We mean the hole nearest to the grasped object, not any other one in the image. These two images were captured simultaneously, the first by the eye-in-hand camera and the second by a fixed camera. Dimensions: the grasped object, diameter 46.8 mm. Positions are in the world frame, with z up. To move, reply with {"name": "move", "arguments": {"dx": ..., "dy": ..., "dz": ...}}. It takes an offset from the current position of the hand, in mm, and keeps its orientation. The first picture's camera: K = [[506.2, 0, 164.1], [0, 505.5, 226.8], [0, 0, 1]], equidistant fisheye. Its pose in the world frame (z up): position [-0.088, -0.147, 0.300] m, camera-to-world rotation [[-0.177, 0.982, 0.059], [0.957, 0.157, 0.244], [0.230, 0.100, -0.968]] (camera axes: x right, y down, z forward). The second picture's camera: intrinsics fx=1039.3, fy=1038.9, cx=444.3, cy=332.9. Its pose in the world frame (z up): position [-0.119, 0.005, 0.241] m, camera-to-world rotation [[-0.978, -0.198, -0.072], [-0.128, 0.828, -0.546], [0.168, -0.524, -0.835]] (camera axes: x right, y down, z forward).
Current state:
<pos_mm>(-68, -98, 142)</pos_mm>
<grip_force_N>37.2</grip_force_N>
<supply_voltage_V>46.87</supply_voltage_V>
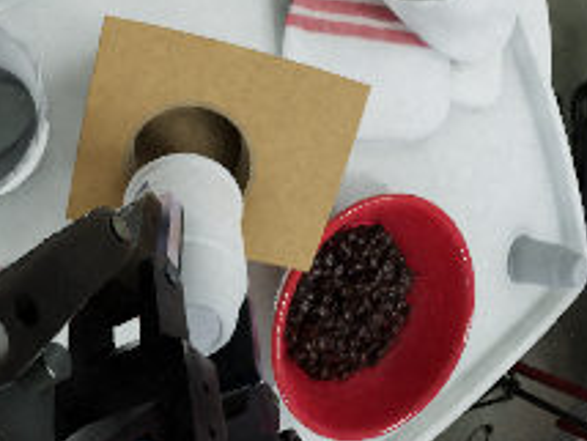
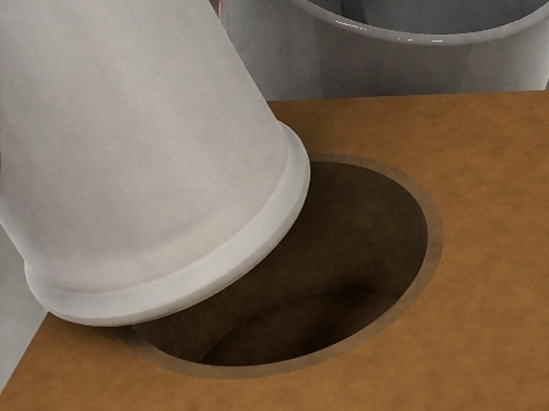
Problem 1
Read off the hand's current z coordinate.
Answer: 142
